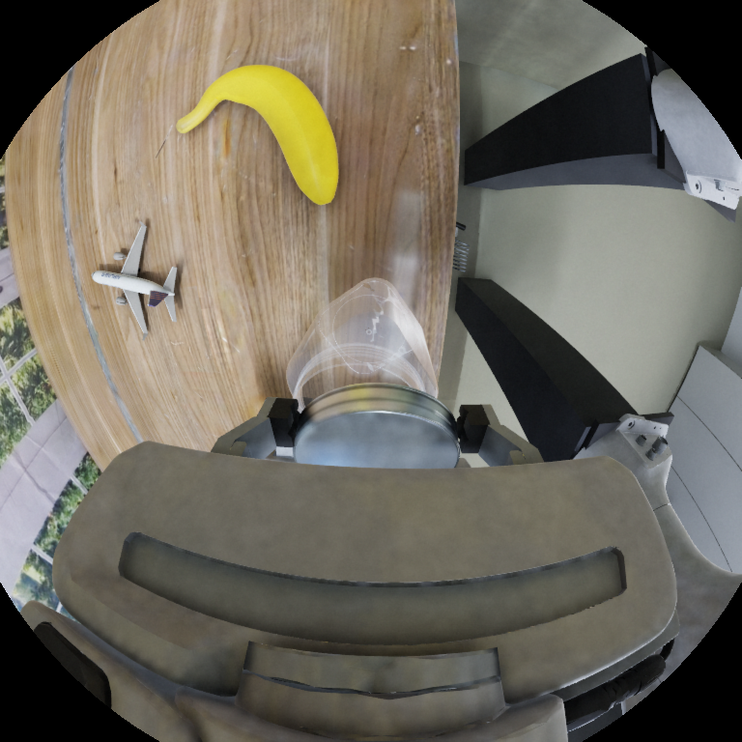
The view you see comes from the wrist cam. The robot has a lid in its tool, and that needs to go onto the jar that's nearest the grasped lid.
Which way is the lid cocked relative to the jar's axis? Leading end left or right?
Left
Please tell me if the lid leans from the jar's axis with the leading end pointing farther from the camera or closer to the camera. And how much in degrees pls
10° closer
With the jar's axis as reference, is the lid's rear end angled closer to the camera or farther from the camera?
Farther
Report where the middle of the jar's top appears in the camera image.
[357, 422]
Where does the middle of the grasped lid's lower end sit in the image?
[376, 440]
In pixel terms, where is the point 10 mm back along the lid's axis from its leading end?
[376, 456]
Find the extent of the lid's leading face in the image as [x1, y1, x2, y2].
[296, 382, 457, 477]
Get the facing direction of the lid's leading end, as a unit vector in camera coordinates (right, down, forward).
[0.03, -0.66, 0.75]
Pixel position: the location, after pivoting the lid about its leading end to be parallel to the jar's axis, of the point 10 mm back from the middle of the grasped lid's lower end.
[376, 454]
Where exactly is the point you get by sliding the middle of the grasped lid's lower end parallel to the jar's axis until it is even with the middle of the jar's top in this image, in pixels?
[377, 423]
